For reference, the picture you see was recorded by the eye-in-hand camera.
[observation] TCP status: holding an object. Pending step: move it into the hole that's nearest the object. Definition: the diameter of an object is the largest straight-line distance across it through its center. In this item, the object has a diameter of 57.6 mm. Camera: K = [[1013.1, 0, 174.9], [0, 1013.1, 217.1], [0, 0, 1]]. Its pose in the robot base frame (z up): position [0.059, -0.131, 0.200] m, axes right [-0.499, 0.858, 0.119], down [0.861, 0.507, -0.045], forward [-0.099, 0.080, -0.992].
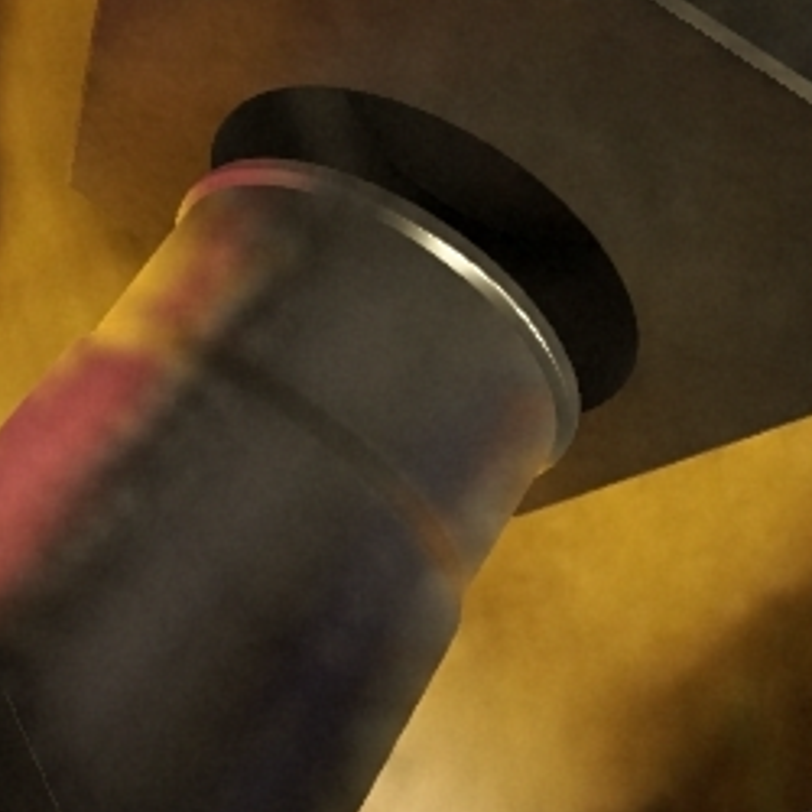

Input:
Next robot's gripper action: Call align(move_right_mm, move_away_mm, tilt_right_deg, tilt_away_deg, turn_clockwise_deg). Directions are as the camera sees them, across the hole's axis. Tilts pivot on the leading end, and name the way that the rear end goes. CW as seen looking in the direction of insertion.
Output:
align(-0.1, -2.5, 1, 2, 0)

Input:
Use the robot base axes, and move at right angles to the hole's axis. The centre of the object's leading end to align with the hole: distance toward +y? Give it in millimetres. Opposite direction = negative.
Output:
-0.6

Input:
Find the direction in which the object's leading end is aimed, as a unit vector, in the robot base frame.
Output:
[-0.91, 0.20, -0.37]

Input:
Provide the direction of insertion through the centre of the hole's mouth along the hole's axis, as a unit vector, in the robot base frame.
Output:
[-0.92, 0.18, -0.34]
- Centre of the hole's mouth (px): (400, 266)
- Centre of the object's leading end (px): (361, 326)
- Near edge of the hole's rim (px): (484, 141)
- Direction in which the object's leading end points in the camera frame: [0.58, -0.66, 0.47]
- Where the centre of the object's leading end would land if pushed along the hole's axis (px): (395, 275)
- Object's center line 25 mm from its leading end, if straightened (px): (259, 478)
